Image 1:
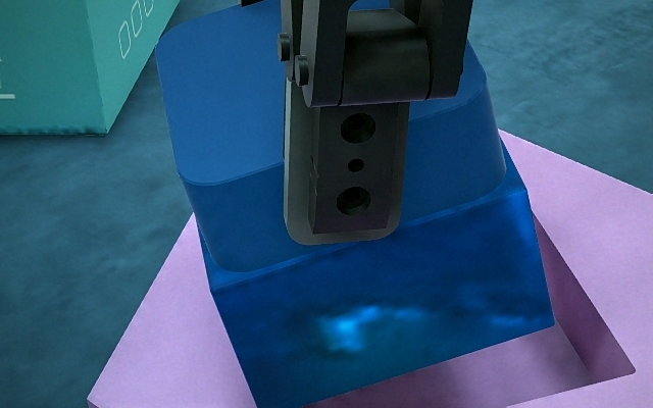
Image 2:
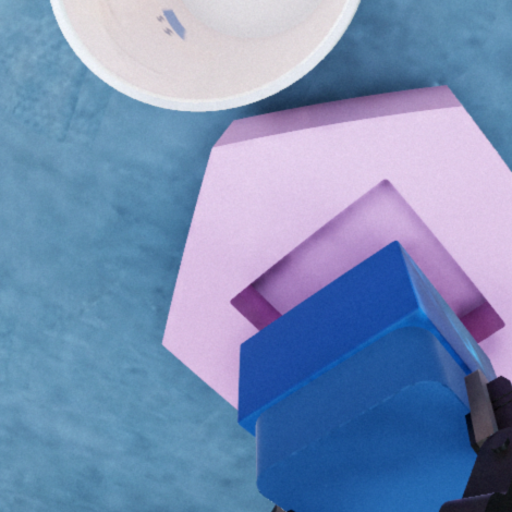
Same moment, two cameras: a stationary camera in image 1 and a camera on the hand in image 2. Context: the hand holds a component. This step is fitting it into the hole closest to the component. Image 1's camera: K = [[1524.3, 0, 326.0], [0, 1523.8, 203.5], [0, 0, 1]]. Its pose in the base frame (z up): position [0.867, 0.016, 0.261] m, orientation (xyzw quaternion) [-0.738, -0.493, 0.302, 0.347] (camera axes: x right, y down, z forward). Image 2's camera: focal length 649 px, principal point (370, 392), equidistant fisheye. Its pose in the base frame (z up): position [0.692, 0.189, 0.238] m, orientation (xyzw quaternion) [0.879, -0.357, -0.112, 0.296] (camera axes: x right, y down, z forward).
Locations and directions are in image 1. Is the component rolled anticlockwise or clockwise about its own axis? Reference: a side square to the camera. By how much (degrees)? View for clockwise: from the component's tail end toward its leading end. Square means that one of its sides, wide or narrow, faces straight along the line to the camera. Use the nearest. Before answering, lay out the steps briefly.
Across its leading end, its midline runs from (239, 320) to (513, 233)
Square to the camera, that would run from (239, 318) to (513, 234)
So it's rolled about 1° anticlockwise
Answer: anticlockwise, 1°

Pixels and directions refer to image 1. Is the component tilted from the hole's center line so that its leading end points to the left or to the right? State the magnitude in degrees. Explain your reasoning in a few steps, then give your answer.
Leading end at (376, 276)
10 mm back along its center line: (366, 244)
If it were straight, that would be at (372, 241)
The difference has a component of 6.3 px to the left
At about 4.47 px/mm, that's 6.3 / 4.47 = 1.4 mm
Its tail end leans asin(1.4 / 10) = 8° that way, so its leading end points to the right
Answer: right, 8°

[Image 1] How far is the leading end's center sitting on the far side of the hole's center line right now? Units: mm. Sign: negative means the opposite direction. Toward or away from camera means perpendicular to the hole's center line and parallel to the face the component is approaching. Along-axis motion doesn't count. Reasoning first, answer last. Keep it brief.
Image 1: leading end at (376, 276), hole at (428, 312)
Image 2: leading end at (370, 352), hole at (369, 312)
Let g be the gap along the axis, d the offset away from image 1's camera, and s the offset to the right in image 1
s ≈ -11.0 mm
In image 1 it looks 8.9 mm out along the axis: 0.77 g + 0.64 d + 0.01 s = 8.9
In image 2 it looks -0.3 mm across the axis (right is positive): -0.91 d - 0.41 s = -0.3
Solving: g = 7.3 mm, d = 5.3 mm
Answer: +5.3

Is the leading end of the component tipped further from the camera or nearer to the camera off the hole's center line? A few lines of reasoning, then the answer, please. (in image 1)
Leading end at (376, 276)
10 mm back along its center line: (366, 244)
If it were straight, that would be at (372, 241)
The difference has a component of 1.6 px nearer to the camera
At about 2.69 px/mm, that's 1.6 / 2.69 = 0.6 mm
Its tail end leans asin(0.6 / 10) = 3° that way, so its leading end points further from the camera
Answer: further

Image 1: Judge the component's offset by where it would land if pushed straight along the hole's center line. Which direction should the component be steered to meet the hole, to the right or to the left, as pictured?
It should be steered to the right.

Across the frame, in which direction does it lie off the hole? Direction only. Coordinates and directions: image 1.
left

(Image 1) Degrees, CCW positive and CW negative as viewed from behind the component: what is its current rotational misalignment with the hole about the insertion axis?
-4°

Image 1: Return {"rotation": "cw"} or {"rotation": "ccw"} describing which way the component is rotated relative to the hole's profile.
{"rotation": "cw"}
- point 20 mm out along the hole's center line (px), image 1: (422, 242)
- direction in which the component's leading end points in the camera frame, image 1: [0.24, 0.75, 0.61]
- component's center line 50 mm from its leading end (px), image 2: (391, 458)
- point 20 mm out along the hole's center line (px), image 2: (370, 342)
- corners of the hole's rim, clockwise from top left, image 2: (228, 301), (386, 177), (506, 325), (356, 421)
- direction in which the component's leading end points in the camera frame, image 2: [-0.13, -0.67, 0.73]
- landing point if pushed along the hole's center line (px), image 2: (369, 341)
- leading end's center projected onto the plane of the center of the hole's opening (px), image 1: (378, 302)
